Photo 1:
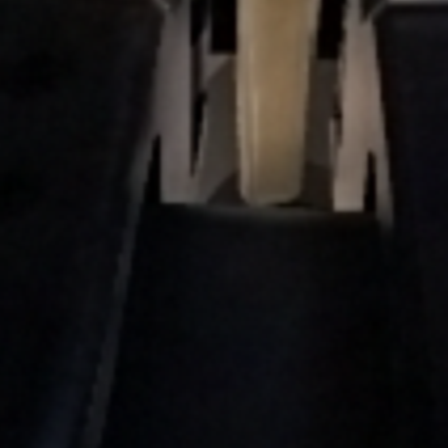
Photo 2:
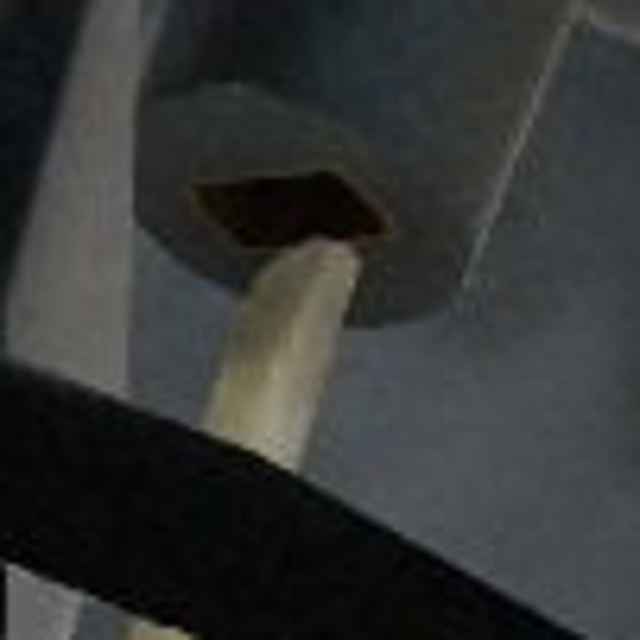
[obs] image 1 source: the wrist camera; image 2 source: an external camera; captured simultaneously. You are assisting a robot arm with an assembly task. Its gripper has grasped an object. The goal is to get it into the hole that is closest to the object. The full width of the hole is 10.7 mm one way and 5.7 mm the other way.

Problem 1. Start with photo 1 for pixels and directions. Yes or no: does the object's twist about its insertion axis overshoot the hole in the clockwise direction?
No
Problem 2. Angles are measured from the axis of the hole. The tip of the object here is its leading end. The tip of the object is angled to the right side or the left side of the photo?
It is angled to the right side.
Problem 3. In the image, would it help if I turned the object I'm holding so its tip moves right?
No
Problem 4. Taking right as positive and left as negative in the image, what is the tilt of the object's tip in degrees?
4°
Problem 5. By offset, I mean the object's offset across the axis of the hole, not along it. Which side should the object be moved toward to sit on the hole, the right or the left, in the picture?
right
